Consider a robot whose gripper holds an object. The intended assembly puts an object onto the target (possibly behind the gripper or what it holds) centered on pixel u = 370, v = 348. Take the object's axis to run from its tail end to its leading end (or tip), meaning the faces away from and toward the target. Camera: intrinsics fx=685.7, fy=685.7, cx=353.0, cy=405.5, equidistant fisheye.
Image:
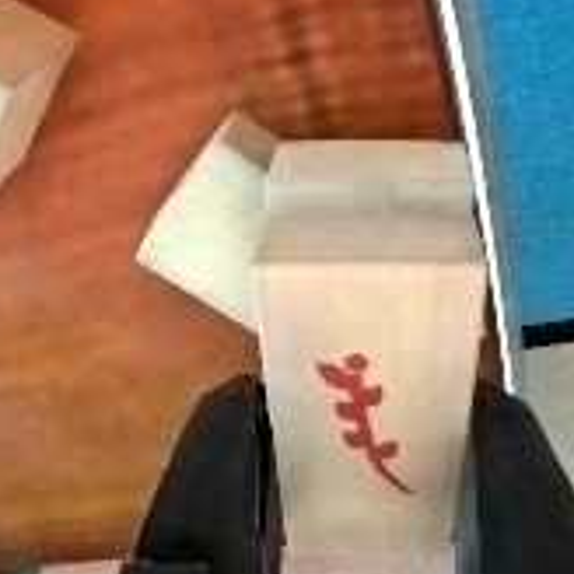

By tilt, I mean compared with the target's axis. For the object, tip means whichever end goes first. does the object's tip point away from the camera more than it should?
yes
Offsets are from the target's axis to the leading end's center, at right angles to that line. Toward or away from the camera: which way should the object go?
Toward the camera
